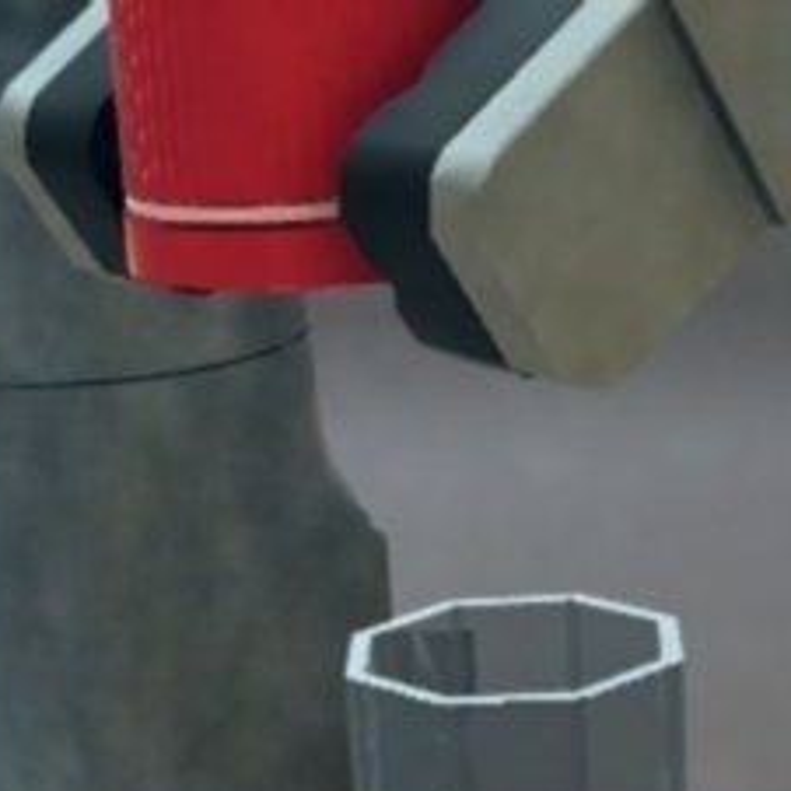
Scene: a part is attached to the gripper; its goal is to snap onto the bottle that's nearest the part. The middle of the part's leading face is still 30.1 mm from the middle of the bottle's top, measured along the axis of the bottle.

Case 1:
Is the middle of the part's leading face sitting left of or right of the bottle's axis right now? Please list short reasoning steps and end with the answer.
Lower end at (354, 252), bottle at (512, 646)
Gap along the axis ≈ 30.1 mm
Pushed straight on, it lands at (382, 661)
Its miss has a component of 131.2 px left
Scale that way ≈ 13.55 px/mm
Offset = 131.2 / 13.55 = 9.7 mm
=> left
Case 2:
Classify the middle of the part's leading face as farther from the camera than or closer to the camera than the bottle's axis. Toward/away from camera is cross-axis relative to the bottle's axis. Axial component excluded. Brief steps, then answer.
Lower end at (354, 252), bottle at (512, 646)
Gap along the axis ≈ 30.1 mm
Pushed straight on, it lands at (382, 661)
Its miss has a component of 6.4 px closer to the camera
Scale that way ≈ 4.25 px/mm
Offset = 6.4 / 4.25 = 1.5 mm
=> closer
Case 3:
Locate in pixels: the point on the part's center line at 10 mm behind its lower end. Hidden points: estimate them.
(343, 104)
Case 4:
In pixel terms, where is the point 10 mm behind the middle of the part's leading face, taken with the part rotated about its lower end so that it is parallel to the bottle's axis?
(344, 104)
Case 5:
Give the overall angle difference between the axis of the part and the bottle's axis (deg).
1
